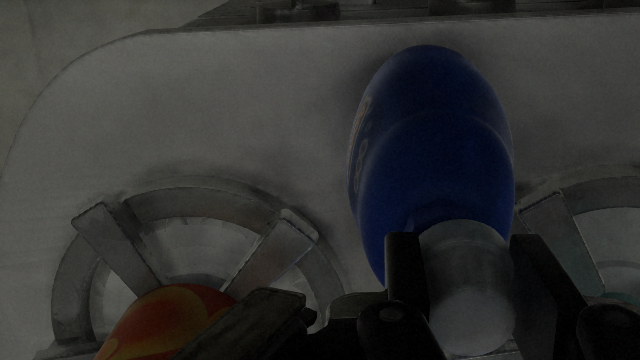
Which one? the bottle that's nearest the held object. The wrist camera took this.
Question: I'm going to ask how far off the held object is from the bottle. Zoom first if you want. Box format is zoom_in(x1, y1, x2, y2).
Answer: zoom_in(350, 160, 550, 360)
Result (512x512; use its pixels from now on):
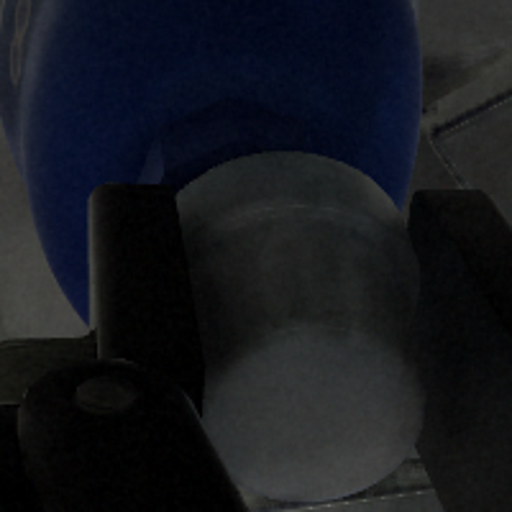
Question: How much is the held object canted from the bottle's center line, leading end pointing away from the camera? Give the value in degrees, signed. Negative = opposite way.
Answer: -7.7
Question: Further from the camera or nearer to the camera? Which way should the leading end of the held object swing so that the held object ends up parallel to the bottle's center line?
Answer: Further
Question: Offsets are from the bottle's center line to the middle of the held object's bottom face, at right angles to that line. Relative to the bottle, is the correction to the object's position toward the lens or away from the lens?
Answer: Toward the lens
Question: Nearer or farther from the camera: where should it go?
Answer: nearer
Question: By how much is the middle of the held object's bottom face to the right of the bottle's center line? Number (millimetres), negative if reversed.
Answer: 2.7
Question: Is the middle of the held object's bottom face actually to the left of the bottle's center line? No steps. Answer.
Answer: No
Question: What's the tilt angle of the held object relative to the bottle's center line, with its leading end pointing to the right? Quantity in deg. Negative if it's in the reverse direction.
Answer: 0.0
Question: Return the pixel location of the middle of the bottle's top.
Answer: [240, 234]
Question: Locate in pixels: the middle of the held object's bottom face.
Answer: [276, 262]
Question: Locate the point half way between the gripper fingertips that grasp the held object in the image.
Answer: [282, 285]
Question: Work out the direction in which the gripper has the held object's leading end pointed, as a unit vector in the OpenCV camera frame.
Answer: [0.04, -0.45, 0.89]
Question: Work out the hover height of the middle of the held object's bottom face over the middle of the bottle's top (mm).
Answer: 2.9 mm
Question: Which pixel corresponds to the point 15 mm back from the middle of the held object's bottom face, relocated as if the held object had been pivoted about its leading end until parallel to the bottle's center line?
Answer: [294, 337]
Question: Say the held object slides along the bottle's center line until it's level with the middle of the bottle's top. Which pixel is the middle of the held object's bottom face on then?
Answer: [273, 249]
